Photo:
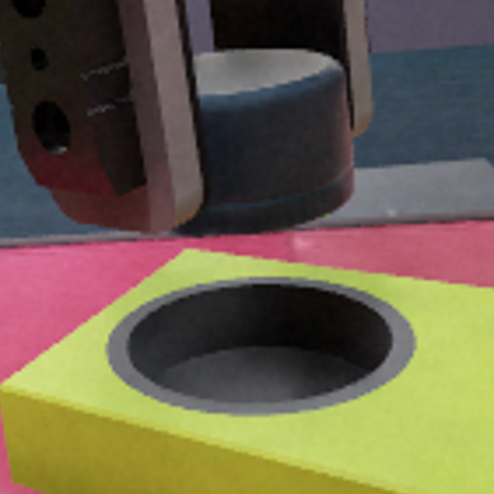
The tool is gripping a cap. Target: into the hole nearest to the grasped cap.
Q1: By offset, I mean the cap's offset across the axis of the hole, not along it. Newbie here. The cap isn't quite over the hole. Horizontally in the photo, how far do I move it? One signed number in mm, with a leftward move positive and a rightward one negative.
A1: -1 mm

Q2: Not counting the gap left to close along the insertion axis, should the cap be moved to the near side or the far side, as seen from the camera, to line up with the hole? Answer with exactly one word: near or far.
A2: near
